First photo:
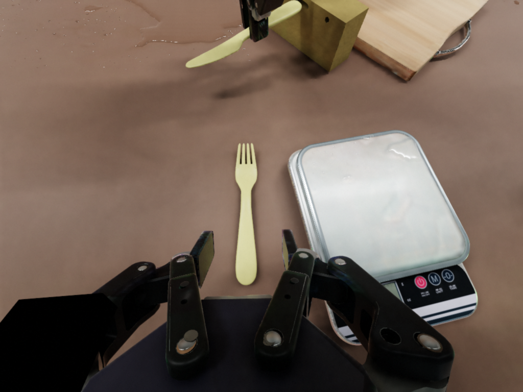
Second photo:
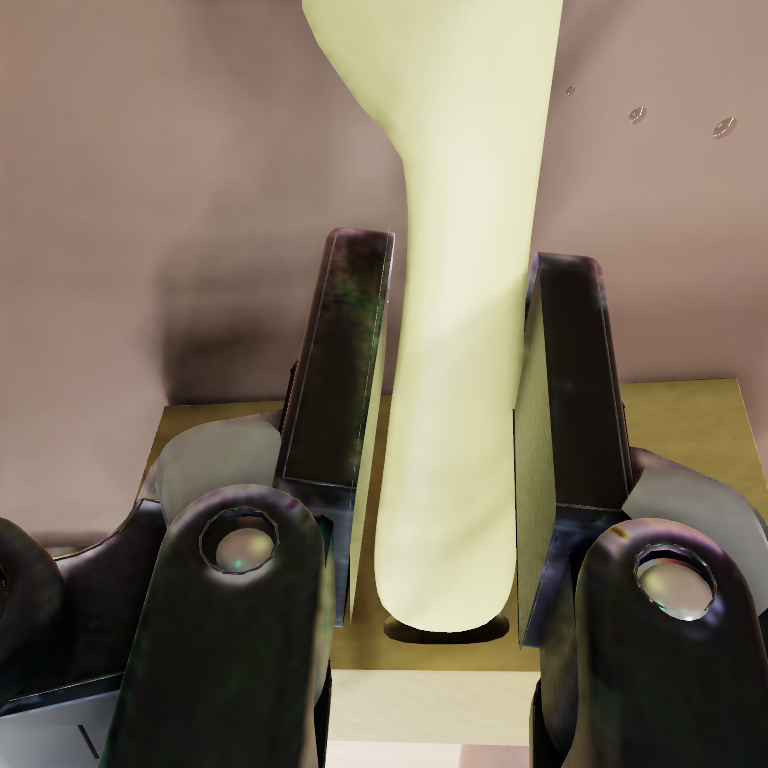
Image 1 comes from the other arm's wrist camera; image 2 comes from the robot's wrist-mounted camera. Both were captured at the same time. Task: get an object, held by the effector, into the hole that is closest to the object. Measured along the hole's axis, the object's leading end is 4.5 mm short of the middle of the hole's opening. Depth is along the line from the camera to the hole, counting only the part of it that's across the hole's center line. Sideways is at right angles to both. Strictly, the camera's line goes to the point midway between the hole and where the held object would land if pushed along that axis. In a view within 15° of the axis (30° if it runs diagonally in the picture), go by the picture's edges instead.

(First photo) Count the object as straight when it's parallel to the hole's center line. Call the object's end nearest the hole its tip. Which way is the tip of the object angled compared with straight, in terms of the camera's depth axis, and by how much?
Toward the camera, 11°
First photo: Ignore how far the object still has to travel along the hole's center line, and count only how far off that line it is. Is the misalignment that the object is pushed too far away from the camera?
No
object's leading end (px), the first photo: (300, 3)
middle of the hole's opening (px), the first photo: (301, 3)
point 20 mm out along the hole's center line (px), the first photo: (291, 9)
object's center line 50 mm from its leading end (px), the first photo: (268, 21)
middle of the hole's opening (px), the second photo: (445, 626)
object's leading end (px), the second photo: (439, 625)
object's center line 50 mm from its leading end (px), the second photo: (456, 443)
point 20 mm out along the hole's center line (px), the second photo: (433, 577)
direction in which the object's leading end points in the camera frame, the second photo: [0.00, 0.72, 0.70]
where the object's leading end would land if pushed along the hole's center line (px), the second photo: (442, 635)
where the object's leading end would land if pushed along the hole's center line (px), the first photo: (302, 1)
